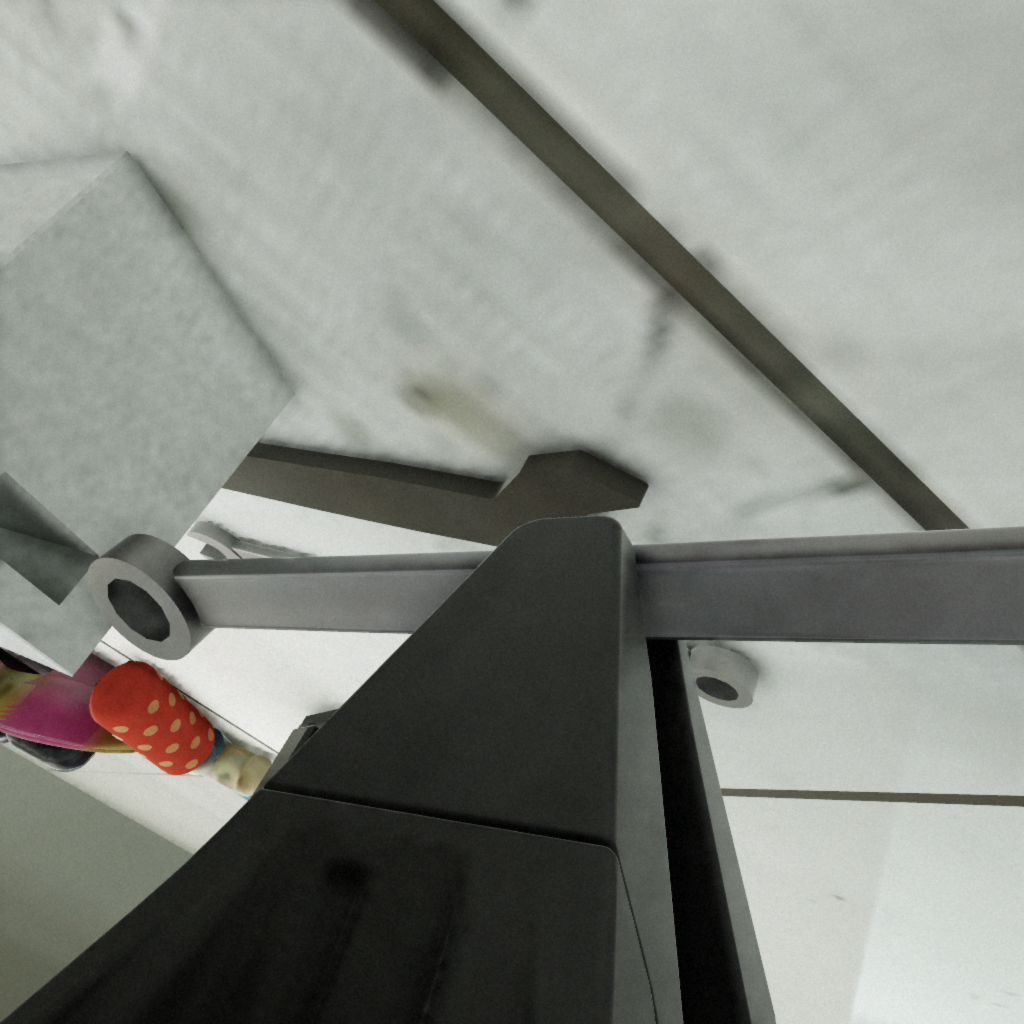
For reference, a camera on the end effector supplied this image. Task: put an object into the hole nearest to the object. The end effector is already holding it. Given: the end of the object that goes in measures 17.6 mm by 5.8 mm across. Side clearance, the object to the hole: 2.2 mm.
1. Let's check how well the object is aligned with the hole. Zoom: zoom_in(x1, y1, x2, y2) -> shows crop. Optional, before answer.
zoom_in(0, 350, 580, 930)
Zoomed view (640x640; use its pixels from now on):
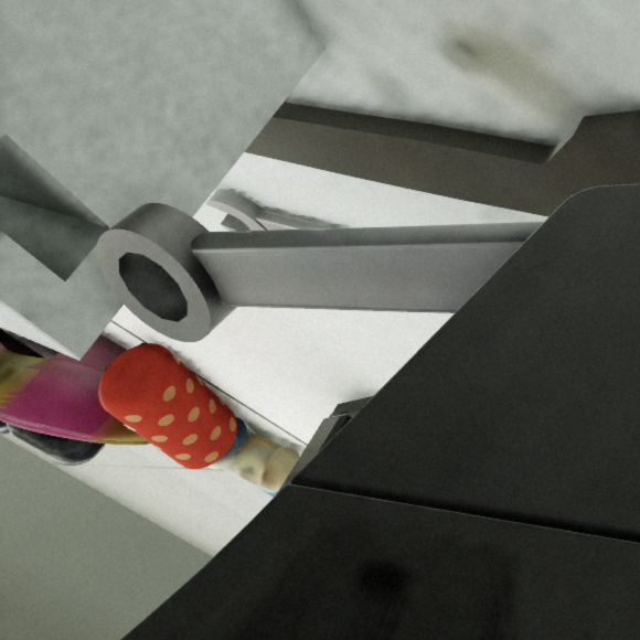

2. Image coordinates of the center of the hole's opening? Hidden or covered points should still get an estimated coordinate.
[36, 210]

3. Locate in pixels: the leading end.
[127, 273]

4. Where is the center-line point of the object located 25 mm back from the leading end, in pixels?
[256, 271]

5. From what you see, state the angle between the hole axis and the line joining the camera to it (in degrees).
31°

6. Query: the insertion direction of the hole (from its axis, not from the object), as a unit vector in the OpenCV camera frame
[-0.84, -0.15, 0.51]

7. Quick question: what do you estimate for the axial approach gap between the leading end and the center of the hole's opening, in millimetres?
23 mm

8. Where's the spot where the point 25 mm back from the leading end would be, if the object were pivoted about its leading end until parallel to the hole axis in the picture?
[256, 316]

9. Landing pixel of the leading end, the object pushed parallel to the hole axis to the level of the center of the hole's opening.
[31, 241]

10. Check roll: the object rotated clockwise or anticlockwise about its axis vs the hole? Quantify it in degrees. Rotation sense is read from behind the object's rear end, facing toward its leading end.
Clockwise, 18°

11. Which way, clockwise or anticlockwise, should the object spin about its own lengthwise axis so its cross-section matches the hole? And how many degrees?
Anticlockwise, 18°

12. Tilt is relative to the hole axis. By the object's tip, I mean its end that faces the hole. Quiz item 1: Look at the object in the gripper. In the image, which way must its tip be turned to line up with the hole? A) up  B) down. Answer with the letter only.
A

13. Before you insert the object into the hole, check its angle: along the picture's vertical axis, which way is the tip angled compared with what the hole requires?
Down

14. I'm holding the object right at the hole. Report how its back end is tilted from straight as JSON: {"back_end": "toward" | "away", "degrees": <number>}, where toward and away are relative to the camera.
{"back_end": "toward", "degrees": 5}

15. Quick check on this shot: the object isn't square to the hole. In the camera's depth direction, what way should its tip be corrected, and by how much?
Toward the camera, 5°

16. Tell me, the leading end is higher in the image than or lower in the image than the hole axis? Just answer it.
Lower

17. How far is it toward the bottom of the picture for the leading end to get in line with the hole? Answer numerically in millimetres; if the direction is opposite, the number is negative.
-4

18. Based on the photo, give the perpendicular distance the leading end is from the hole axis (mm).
5 mm
